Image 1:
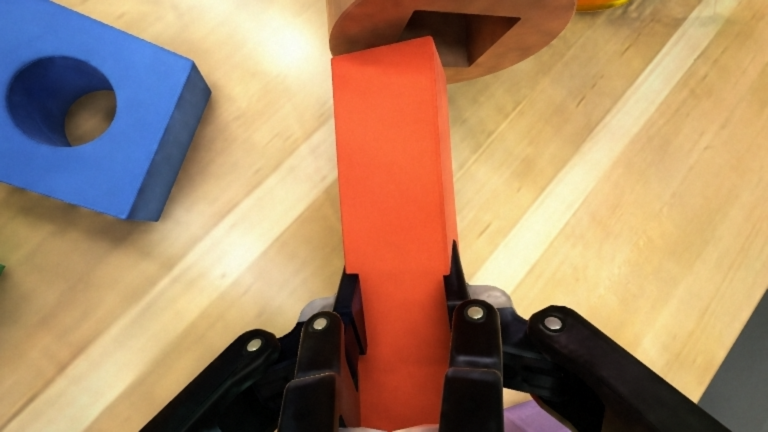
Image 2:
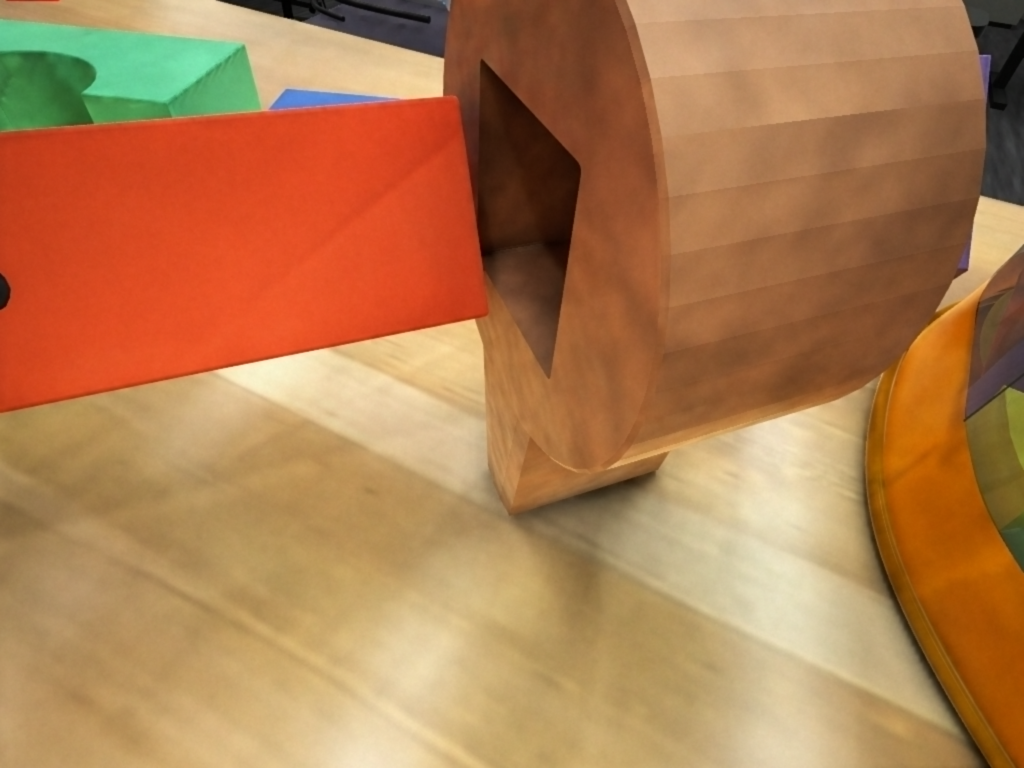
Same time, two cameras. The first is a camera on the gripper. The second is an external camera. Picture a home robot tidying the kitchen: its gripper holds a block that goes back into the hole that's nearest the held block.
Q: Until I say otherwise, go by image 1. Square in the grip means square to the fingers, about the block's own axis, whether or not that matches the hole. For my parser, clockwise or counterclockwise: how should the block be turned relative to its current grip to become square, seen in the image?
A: clockwise
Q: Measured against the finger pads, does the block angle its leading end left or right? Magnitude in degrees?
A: 3° right
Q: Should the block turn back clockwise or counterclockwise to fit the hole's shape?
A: clockwise
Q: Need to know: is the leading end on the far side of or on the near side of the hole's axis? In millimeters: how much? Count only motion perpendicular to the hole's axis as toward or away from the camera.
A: 0 mm
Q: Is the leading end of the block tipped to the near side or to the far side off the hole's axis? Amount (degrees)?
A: 0°
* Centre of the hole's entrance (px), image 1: x=446, y=43
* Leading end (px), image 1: x=392, y=66
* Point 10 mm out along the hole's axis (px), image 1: x=448, y=69
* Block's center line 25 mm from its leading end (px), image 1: x=397, y=130
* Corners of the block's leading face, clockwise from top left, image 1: x=329, y=56, x=432, y=33, x=445, y=75, x=364, y=90
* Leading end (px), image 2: x=450, y=213
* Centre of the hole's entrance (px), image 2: x=515, y=222
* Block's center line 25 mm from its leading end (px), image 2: x=322, y=231
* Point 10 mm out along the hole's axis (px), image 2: x=460, y=231
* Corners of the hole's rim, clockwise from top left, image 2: x=480, y=56, x=583, y=165, x=549, y=382, x=476, y=256
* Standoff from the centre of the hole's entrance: 6 mm
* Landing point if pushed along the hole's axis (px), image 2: x=478, y=209
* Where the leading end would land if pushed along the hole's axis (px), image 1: x=391, y=52
